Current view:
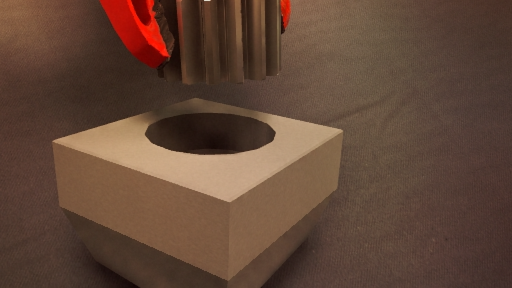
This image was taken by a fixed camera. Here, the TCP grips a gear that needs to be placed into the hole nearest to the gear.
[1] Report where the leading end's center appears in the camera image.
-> [220, 72]
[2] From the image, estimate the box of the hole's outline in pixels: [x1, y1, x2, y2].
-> [145, 112, 274, 154]
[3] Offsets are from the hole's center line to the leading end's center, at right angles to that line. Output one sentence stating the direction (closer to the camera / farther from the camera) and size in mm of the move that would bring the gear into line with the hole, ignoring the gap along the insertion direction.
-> Move it 6.1 mm closer to the camera.
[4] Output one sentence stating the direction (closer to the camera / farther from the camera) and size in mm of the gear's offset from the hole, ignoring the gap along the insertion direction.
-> The gear is 6.1 mm farther from the camera.
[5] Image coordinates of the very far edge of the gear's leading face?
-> [219, 62]
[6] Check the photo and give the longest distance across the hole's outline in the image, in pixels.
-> 130 px
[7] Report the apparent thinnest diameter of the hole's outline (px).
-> 42 px
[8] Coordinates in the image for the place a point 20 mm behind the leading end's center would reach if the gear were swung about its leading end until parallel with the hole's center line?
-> [220, 12]
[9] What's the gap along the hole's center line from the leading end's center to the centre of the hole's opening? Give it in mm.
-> 19.4 mm
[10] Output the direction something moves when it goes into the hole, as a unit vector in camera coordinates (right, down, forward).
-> [-0.04, 0.94, 0.34]
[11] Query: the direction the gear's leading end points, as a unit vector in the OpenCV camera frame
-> [0.03, 0.94, 0.33]
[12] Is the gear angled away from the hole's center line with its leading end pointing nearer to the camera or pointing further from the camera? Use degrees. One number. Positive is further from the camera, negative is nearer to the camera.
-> -1
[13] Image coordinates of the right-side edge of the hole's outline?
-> [275, 131]
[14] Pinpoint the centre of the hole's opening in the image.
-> [211, 131]
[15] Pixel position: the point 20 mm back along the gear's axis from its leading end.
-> [217, 12]
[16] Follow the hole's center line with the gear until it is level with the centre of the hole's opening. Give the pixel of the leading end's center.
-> [219, 125]
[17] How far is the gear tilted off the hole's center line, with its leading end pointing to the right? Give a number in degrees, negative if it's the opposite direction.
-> 4
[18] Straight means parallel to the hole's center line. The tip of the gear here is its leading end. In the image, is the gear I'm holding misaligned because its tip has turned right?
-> Yes
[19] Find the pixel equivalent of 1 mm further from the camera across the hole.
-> 0.9
